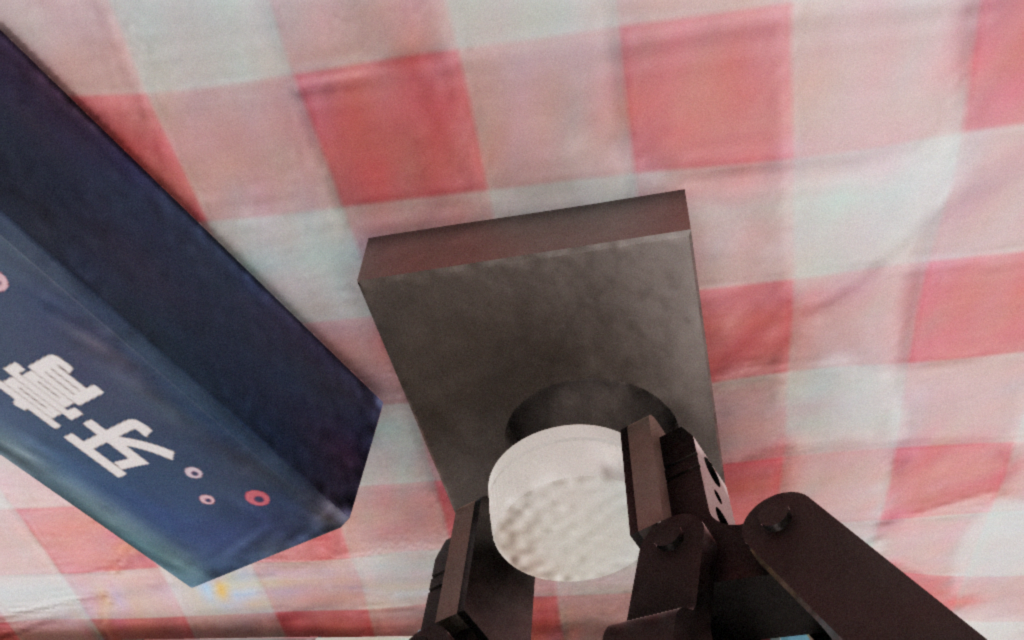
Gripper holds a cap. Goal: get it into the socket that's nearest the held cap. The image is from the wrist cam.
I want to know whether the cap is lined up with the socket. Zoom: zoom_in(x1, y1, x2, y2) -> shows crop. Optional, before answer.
zoom_in(390, 220, 790, 620)
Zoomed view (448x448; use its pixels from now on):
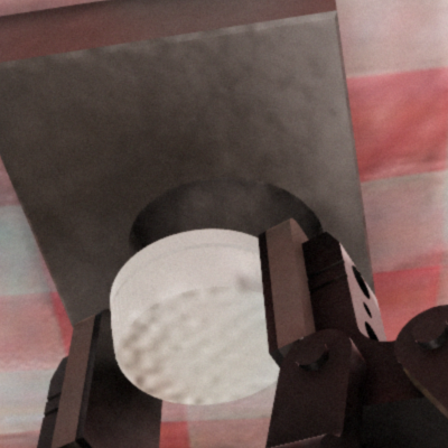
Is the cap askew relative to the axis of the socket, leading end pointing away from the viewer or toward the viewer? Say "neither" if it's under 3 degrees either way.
neither
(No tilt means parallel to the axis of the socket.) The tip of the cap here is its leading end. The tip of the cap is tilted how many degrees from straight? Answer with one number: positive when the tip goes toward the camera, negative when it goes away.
-2°
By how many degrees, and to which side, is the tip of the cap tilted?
7° to the left
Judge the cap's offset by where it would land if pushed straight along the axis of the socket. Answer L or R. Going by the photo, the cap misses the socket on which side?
L
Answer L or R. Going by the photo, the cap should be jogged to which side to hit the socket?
R
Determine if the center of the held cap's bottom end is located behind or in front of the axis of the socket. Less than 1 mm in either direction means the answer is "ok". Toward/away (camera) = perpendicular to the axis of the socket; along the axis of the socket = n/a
in front
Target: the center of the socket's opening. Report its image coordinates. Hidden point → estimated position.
[226, 247]
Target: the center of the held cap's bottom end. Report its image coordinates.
[202, 294]
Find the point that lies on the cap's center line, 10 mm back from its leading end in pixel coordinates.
[208, 334]
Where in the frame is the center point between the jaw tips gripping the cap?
[208, 324]
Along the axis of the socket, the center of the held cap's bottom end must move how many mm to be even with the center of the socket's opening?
14.7 mm
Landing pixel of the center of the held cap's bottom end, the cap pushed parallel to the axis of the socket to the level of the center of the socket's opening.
[202, 238]
